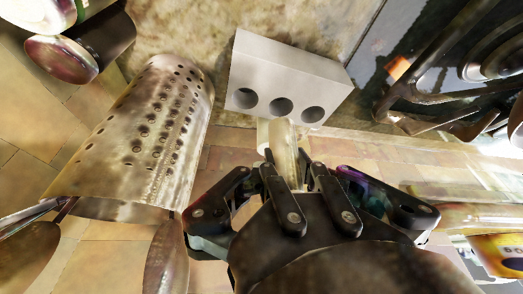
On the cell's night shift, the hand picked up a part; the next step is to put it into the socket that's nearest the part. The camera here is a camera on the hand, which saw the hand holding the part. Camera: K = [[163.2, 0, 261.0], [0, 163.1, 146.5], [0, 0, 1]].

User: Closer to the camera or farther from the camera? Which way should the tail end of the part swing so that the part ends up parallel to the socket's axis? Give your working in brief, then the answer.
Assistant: If it were straight, the part would be seen about 48° from end-on
It's seen about 52° from end-on
Its tail end leans 52 - 48 = 4° farther from the camera, so its leading end points closer to the camera
=> closer
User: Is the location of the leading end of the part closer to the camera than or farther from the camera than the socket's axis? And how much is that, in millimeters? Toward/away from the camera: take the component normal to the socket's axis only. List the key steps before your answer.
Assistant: Leading end at [281, 125], socket at [280, 107]
Gap along the axis ≈ 31.7 mm
Pushed straight in, it lands at [279, 106]
Its miss has a component of 1.3 px closer to the camera
Scale that way ≈ 0.61 px/mm
Offset = 1.3 / 0.61 = 2.1 mm
=> 2.1 mm closer
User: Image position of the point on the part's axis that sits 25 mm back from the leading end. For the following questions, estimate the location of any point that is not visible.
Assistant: [282, 143]
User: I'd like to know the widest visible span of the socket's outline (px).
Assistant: 25
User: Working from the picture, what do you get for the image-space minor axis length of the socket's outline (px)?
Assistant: 19
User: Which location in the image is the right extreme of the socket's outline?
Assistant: [293, 105]
